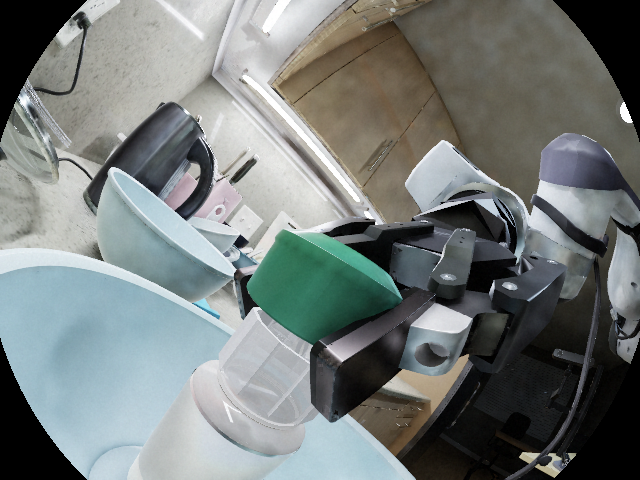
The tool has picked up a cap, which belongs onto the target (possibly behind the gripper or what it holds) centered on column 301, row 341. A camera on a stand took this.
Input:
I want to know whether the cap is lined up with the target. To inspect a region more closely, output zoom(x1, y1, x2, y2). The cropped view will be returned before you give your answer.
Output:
zoom(170, 200, 400, 430)
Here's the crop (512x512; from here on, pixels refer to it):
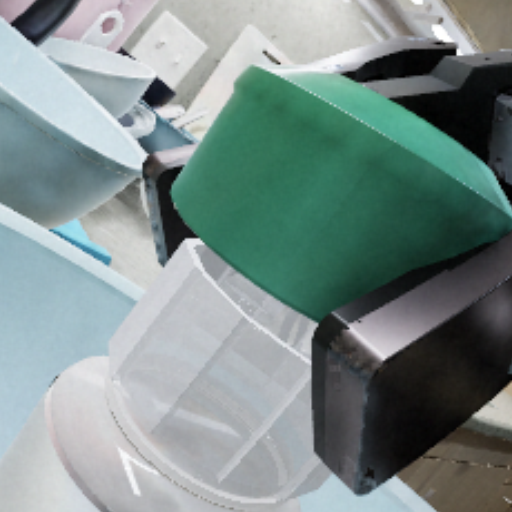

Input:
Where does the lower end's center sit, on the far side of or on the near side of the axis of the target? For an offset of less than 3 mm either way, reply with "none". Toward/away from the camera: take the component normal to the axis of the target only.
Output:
none

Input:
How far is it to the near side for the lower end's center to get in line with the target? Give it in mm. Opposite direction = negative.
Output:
-0.8

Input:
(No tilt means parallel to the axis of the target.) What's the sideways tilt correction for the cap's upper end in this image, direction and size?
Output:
Right, 3.2°

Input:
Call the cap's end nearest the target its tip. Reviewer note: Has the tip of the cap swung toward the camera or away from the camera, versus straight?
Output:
The tip has swung 6.2° away from the camera.

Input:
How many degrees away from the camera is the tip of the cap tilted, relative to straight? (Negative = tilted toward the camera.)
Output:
6.2°
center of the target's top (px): (293, 315)
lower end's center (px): (303, 269)
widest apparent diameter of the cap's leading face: 311 px
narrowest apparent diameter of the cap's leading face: 69 px
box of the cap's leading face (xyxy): [169, 185, 432, 362]
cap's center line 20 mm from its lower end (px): (386, 140)
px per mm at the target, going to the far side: 1.4
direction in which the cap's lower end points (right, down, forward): [-0.54, 0.83, -0.12]
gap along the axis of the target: 5.9 mm
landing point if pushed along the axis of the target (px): (276, 304)
